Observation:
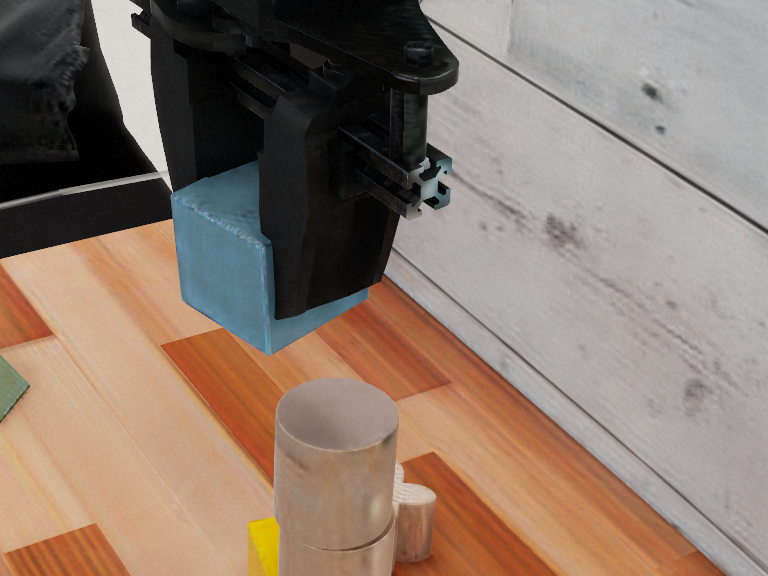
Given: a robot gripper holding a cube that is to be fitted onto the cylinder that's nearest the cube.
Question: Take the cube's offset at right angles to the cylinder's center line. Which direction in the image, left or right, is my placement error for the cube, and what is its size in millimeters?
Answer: Left, 15.2 mm
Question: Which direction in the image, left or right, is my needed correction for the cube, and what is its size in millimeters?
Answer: Right, 15.2 mm
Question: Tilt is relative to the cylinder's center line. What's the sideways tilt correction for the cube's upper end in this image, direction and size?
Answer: Right, 3°
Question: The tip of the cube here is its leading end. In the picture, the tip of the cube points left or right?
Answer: right
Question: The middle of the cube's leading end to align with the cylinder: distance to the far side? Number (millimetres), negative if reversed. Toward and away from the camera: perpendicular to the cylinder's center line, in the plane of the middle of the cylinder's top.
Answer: 4.1
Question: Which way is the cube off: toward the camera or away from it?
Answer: Toward the camera, 4.1 mm.
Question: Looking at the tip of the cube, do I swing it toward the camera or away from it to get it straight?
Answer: Toward
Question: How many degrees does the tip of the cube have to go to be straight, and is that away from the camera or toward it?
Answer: 3°, toward the camera
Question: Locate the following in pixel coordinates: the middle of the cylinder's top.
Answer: (337,412)
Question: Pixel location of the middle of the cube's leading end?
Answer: (275,300)
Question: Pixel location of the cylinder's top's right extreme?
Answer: (400,414)
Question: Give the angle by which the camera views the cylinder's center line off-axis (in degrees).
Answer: 53
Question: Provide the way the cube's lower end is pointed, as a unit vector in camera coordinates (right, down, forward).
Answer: [0.00, 0.81, 0.58]
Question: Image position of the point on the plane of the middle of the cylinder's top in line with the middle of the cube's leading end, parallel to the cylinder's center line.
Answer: (272,420)
